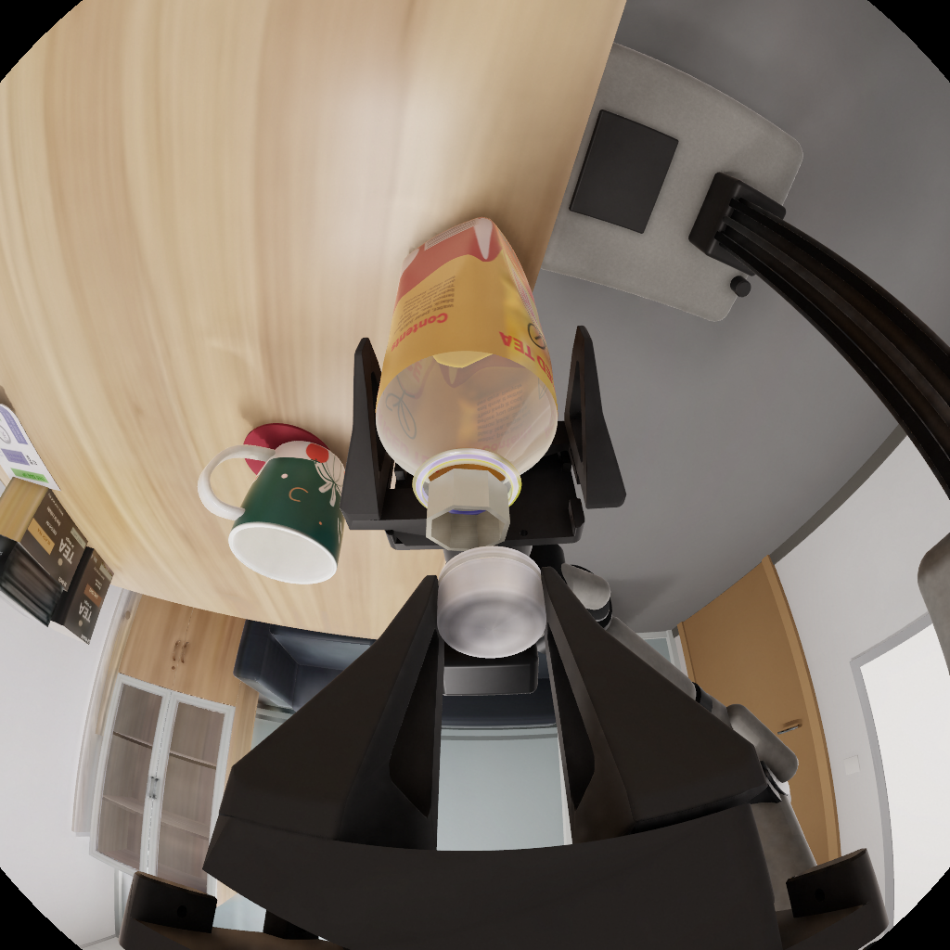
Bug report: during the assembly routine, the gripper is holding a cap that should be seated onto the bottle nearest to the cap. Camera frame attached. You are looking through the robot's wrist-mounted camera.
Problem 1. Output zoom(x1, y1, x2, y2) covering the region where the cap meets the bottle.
zoom(360, 450, 570, 660)
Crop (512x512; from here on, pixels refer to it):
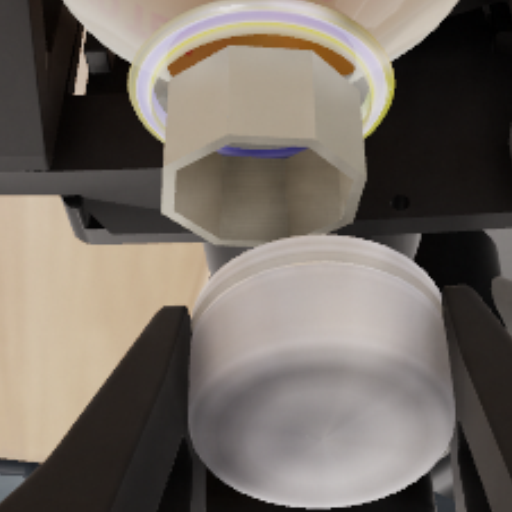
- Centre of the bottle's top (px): [261, 196]
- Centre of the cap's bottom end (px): [319, 331]
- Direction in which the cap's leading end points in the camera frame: [0.00, -0.51, 0.86]
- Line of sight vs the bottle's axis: 56°
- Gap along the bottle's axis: 10.9 mm
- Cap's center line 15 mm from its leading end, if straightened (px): [323, 452]
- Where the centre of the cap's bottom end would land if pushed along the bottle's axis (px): [316, 251]
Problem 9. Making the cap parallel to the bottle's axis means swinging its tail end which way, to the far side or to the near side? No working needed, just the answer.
Far side
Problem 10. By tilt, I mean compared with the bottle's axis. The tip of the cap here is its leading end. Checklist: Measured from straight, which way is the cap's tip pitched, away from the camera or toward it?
The tip is pitched 18° away from the camera.
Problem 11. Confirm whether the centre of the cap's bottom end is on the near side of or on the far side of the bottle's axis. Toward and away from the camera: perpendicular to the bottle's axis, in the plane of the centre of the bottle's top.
Far side
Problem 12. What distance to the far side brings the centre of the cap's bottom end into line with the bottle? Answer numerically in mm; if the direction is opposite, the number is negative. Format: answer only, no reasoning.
-12.5
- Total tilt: 18°
